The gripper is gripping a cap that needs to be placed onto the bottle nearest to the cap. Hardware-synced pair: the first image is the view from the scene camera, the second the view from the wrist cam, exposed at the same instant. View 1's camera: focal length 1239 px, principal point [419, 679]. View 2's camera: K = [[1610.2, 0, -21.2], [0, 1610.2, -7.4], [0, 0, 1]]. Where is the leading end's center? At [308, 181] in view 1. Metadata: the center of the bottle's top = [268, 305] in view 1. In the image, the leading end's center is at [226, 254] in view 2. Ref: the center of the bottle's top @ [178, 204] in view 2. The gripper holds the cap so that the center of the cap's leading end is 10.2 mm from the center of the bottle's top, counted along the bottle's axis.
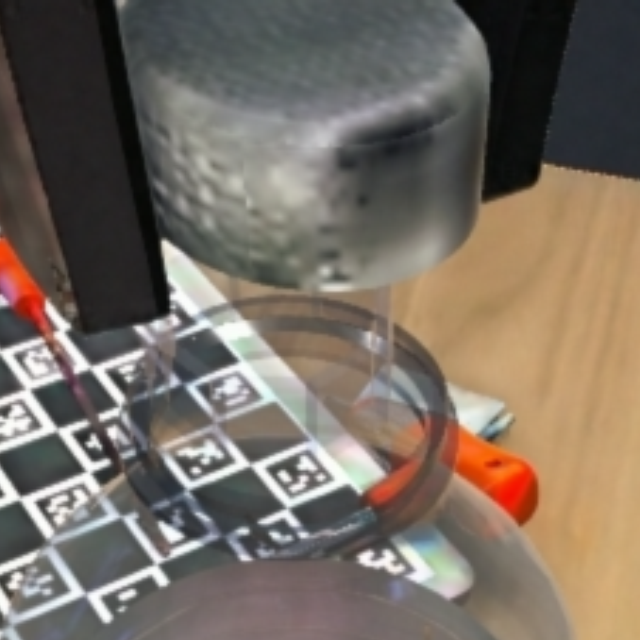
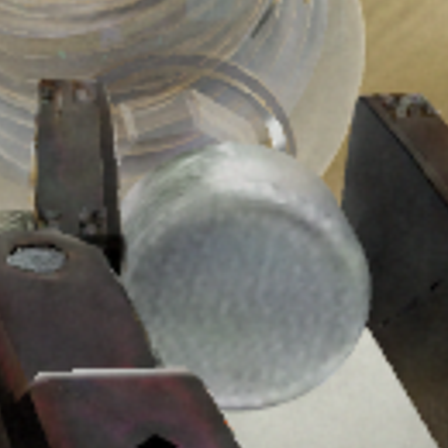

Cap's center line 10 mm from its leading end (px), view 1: [309, 50]
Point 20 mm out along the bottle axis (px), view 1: [259, 61]
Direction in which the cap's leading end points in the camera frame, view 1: [-0.09, 0.57, 0.81]
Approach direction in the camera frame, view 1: [-0.07, 0.59, 0.81]
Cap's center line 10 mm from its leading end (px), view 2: [244, 307]
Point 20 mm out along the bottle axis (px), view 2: [207, 300]
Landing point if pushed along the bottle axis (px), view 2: [210, 207]
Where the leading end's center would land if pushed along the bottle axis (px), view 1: [308, 295]
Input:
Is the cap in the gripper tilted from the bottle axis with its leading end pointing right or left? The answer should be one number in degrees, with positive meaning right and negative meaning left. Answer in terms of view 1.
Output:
-1
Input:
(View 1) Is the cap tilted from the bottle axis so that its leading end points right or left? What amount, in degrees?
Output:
Left, 1 deg
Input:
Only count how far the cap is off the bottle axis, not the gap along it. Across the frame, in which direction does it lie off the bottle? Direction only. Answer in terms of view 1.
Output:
right
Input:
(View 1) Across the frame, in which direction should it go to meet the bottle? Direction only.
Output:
left
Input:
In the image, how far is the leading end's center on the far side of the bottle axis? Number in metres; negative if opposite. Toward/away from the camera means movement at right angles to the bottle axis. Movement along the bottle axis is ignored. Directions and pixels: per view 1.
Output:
0.0014
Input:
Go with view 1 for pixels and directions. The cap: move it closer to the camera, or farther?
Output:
Closer
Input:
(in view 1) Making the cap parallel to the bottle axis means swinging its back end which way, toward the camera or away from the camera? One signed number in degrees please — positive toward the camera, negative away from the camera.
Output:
-1
